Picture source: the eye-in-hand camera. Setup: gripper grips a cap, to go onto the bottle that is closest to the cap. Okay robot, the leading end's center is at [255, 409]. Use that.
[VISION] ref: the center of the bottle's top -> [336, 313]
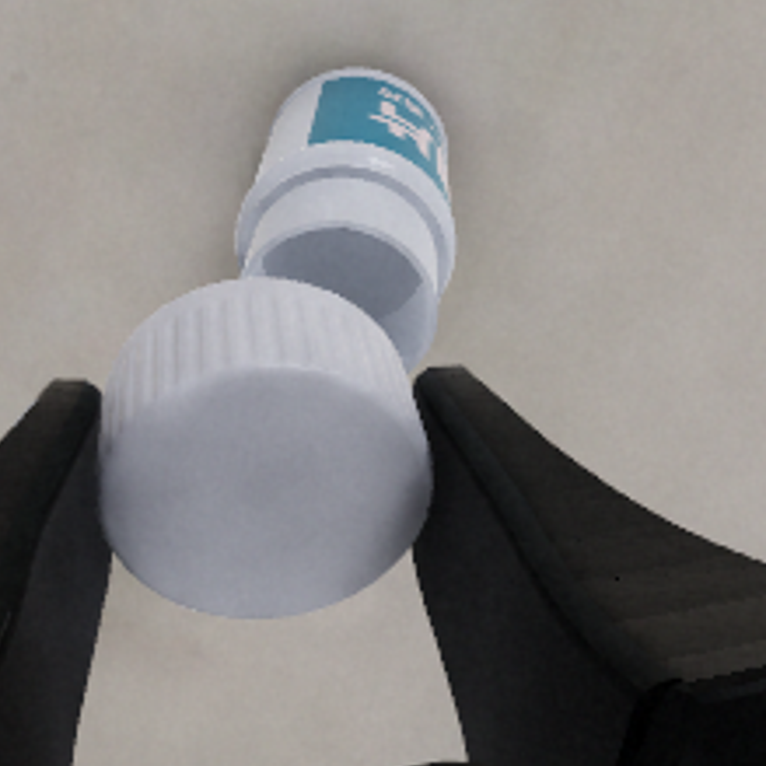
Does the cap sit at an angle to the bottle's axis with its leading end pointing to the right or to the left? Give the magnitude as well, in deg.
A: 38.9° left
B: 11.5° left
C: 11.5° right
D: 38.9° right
B
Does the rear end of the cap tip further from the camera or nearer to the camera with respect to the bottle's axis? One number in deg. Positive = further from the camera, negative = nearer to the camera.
-2.0
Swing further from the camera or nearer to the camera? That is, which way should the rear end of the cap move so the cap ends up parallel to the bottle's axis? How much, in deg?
2.0° further
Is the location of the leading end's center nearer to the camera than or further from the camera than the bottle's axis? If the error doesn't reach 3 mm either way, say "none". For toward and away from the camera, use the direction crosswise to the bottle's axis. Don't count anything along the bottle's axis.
Nearer
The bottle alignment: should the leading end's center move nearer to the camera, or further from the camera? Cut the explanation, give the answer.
Further
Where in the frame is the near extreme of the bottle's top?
[354, 221]
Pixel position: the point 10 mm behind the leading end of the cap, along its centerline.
[261, 460]
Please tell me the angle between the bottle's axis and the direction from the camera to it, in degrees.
29.8
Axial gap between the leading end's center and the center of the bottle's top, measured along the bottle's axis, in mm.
37.4 mm
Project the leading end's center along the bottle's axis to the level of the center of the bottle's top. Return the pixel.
[290, 265]
